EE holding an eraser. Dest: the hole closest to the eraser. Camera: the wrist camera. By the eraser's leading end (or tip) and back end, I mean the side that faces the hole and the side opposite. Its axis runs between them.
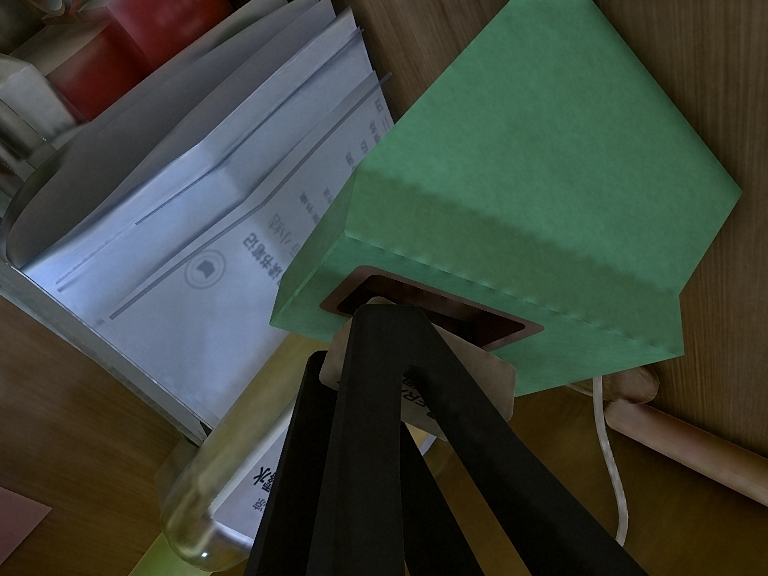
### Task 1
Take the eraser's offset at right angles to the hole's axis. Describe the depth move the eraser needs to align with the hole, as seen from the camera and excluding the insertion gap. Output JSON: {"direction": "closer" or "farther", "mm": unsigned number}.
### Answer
{"direction": "closer", "mm": 3.0}
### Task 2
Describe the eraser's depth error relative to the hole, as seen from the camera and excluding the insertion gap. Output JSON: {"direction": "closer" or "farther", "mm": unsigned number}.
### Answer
{"direction": "farther", "mm": 3.0}
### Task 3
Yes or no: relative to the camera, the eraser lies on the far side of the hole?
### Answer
Yes
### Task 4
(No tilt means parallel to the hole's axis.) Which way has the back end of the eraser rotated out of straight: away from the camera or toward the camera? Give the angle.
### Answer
Toward the camera, 12°
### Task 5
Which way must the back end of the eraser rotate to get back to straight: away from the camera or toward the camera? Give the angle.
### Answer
Away from the camera, 12°
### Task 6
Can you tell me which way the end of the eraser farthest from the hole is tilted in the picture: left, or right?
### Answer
Left
